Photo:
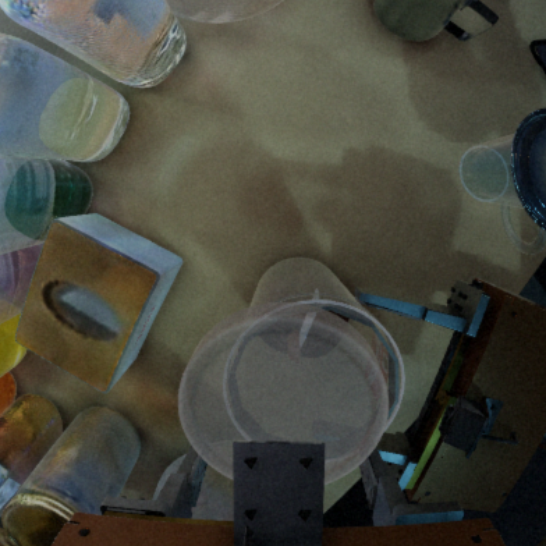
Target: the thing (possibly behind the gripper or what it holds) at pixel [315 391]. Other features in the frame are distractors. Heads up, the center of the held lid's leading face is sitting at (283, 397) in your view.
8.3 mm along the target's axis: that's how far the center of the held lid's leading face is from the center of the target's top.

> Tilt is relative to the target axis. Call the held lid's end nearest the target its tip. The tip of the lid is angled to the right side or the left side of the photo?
It is angled to the right side.
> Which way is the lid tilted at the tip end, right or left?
Right
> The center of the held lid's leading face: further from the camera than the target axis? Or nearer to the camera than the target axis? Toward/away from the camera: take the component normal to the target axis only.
Nearer
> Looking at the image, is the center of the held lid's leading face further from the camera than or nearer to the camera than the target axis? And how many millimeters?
3.1 mm nearer
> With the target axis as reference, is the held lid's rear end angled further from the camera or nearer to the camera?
Further
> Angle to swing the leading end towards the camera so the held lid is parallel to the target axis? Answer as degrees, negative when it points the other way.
-4.4
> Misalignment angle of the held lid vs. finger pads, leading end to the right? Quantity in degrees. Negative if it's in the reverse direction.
0.5
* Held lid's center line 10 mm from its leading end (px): (283, 408)
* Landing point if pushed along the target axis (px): (283, 389)
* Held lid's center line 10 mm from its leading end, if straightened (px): (283, 407)
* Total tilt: 5.0°
